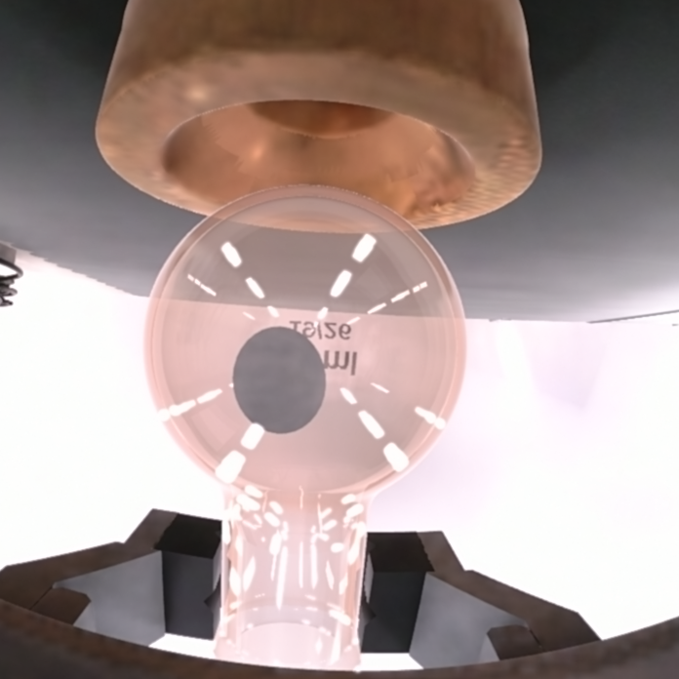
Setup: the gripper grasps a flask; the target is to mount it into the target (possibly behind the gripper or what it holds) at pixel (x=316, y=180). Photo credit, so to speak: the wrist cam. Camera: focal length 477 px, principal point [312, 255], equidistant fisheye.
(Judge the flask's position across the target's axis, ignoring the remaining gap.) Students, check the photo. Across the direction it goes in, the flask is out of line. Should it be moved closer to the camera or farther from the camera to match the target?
Farther
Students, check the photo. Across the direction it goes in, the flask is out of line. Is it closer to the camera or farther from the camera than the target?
Closer
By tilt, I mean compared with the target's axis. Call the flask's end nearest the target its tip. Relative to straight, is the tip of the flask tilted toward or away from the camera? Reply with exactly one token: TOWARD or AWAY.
TOWARD
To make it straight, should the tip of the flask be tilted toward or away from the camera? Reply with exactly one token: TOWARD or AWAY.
AWAY
